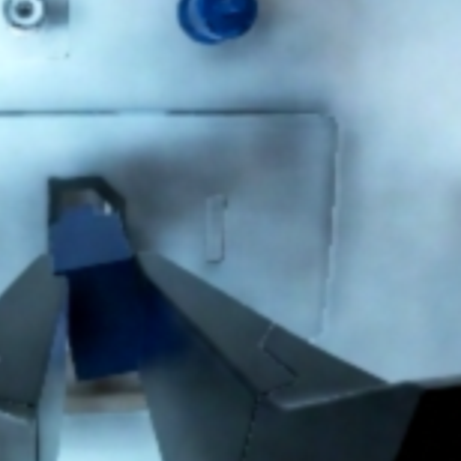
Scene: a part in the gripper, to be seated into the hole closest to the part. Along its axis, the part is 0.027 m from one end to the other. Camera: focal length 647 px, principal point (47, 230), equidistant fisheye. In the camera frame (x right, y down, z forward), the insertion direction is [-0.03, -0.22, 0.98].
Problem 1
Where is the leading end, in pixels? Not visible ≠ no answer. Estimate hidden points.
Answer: (88, 244)

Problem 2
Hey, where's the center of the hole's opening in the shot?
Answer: (86, 235)

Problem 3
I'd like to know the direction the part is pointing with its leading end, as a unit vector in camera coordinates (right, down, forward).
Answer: [-0.03, -0.44, 0.90]

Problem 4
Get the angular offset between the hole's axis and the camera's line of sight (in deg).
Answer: 14

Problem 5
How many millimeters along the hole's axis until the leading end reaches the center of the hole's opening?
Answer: Can't tell exactly from nearly end-on: about 3 to 17 mm. A look from the side would help.

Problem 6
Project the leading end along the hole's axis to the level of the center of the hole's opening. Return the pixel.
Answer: (84, 233)

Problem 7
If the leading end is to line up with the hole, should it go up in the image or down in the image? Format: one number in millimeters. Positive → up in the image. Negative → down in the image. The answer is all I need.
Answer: -0.3

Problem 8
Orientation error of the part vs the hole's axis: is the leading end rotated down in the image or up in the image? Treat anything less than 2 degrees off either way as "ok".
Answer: Up

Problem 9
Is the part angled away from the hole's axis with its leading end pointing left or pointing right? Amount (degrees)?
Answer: 0 degrees
